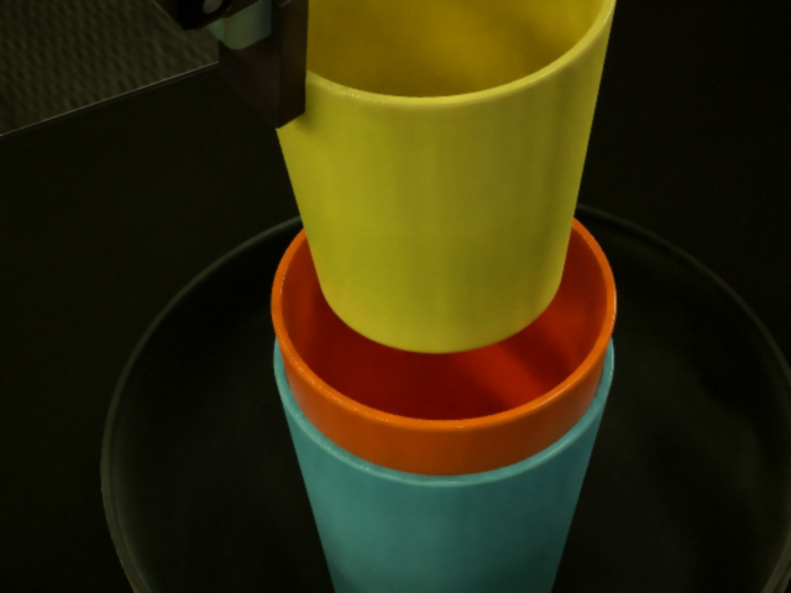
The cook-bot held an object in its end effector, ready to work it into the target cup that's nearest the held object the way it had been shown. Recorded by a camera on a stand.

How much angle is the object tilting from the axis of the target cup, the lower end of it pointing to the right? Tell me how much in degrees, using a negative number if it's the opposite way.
+2
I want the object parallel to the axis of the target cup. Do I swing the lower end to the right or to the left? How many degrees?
Left, 2°
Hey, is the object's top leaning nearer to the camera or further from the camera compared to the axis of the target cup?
Further
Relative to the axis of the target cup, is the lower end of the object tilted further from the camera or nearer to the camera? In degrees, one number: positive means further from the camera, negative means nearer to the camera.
-3
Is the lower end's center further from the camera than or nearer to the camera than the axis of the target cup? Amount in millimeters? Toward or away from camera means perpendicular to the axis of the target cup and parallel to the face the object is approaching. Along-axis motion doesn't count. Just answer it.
Further, 4.3 mm
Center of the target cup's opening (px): (444, 296)
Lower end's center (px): (440, 271)
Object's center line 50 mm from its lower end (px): (433, 103)
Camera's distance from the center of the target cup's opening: 70.6 cm
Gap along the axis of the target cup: 3.7 mm
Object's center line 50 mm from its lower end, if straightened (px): (441, 111)
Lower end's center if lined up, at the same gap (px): (444, 285)
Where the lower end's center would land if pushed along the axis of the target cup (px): (440, 282)
